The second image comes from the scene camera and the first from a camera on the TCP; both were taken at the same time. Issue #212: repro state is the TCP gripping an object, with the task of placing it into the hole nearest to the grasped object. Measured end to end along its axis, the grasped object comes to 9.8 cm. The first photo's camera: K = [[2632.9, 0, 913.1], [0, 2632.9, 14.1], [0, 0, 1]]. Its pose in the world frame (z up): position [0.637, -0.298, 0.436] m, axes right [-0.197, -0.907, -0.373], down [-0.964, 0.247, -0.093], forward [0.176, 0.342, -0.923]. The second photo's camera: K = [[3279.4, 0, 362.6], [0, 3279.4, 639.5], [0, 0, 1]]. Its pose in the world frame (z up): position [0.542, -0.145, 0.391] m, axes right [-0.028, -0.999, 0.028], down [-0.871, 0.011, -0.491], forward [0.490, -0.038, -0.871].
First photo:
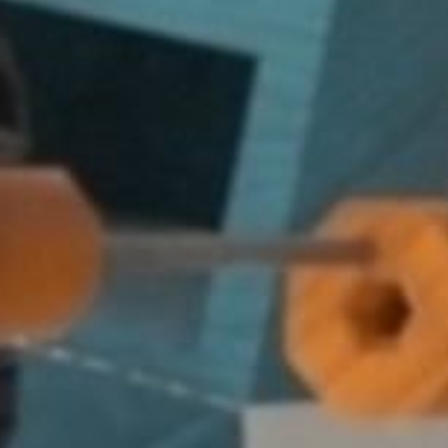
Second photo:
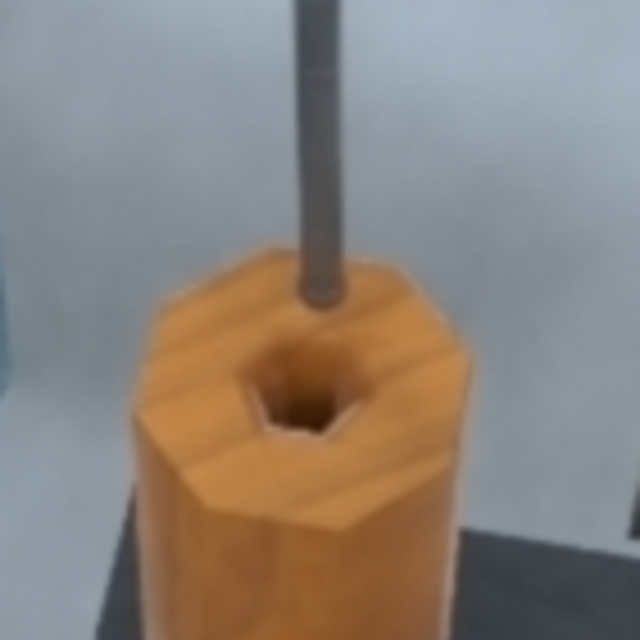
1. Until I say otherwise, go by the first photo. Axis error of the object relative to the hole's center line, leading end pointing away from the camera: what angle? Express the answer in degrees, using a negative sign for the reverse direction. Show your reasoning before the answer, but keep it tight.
If it were straight, the object would be seen about 33° from end-on
It's seen about 35° from end-on
Its tail end leans 35 - 33 = 2° farther from the camera, so its leading end points closer to the camera
=> -2

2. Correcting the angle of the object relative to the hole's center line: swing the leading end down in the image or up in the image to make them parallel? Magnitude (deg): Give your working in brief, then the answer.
Leading end at (372, 251)
30 mm back along its center line: (179, 253)
If it were straight, that would be at (186, 248)
The difference has a component of 4.8 px down in the image
At about 11.05 px/mm, that's 4.8 / 11.05 = 0.4 mm
Its tail end leans asin(0.4 / 30) = 1° that way, so its leading end points up in the image
=> 1 degree down
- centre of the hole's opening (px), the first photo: (377, 310)
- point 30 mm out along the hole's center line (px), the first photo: (192, 314)
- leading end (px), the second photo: (322, 300)
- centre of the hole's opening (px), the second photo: (304, 382)
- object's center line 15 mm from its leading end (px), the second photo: (320, 166)
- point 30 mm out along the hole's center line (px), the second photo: (310, 101)
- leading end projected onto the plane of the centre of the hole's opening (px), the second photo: (322, 311)
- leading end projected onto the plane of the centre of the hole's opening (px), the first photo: (379, 251)

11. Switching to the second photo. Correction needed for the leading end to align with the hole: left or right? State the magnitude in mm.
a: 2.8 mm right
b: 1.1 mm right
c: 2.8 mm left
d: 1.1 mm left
d

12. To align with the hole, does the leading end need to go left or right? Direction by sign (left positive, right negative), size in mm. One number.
1.1
